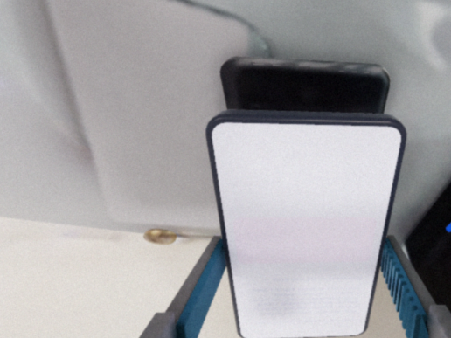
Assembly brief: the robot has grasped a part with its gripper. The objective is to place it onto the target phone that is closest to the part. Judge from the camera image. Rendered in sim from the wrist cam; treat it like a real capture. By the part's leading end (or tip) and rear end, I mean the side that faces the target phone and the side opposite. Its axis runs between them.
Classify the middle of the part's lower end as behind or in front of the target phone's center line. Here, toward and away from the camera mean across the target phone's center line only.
In front
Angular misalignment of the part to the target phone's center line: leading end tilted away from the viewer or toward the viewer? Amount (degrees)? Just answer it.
Away, 12°
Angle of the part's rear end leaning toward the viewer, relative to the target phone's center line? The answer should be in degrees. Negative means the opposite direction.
12
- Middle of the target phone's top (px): (306, 191)
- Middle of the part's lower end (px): (305, 243)
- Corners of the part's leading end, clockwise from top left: (207, 107), (405, 113), (364, 324), (240, 328)
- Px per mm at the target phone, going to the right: 1.5
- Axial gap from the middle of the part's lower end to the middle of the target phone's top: 40 mm
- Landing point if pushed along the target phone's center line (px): (306, 187)
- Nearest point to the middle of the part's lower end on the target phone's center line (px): (305, 247)
